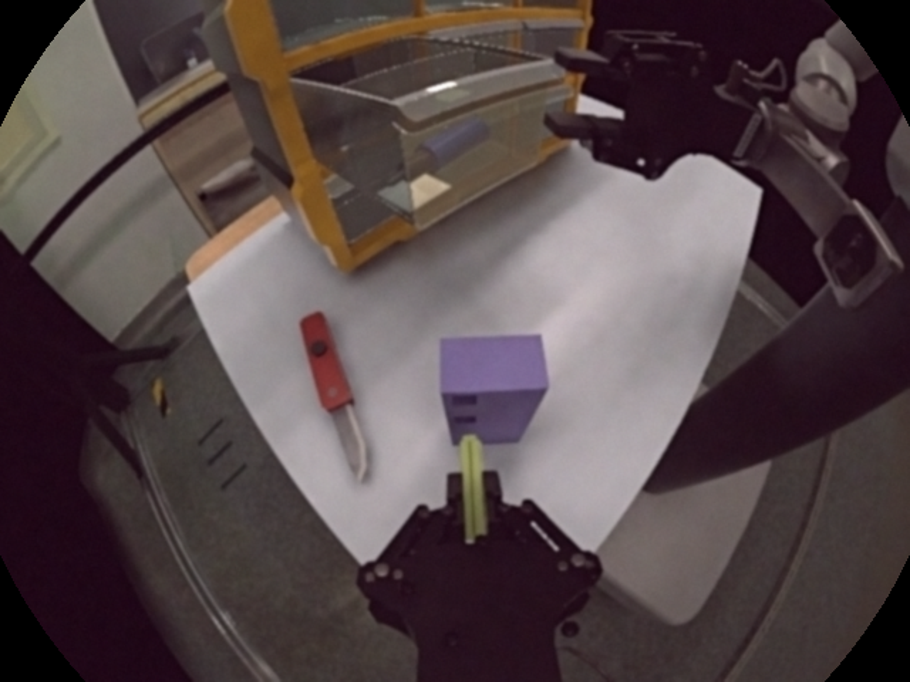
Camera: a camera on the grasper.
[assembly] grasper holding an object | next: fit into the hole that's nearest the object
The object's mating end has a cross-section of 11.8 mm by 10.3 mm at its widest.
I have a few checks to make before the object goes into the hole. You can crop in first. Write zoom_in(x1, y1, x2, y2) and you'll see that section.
zoom_in(400, 360, 550, 510)
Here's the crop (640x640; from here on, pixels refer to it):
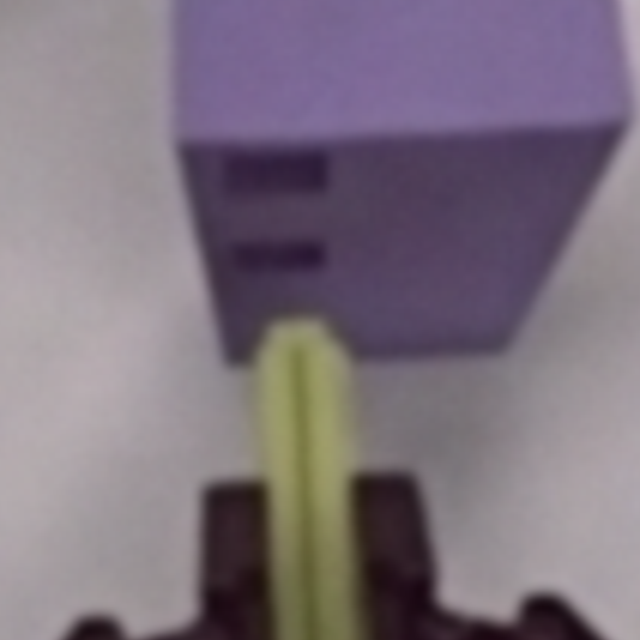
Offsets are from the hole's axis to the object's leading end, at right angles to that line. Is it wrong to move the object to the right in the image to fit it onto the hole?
Yes
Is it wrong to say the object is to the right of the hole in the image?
No
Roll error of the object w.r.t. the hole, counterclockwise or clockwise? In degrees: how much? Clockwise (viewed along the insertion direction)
Hard to tell from this view: probably between 0° and 31° counterclockwise. I'd look again from closer, or from another side.
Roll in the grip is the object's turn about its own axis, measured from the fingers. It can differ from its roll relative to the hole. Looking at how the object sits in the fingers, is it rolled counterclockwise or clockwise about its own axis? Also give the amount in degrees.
Hard to tell from this view: probably between 13° clockwise and 18° counterclockwise. A closer look or another angle would help.
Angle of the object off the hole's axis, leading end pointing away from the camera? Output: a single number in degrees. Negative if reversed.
-1
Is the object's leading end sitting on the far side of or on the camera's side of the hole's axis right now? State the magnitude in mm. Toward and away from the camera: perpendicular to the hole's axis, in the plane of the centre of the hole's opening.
Unclear from this view: probably between 6.0 mm to the camera's side and 6.0 mm to the far side. I'd look again from closer, or from another side.
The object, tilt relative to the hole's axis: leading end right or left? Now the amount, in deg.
Left, 1°
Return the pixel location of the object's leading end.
[300, 328]
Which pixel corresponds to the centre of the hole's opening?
[277, 256]
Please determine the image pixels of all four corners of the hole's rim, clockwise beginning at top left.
[228, 242], [325, 239], [323, 270], [233, 273]
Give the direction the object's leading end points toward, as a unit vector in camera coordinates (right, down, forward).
[-0.04, -0.88, 0.48]
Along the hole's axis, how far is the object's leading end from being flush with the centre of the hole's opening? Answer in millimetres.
10.0 mm
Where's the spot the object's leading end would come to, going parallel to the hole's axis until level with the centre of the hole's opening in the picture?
[298, 254]
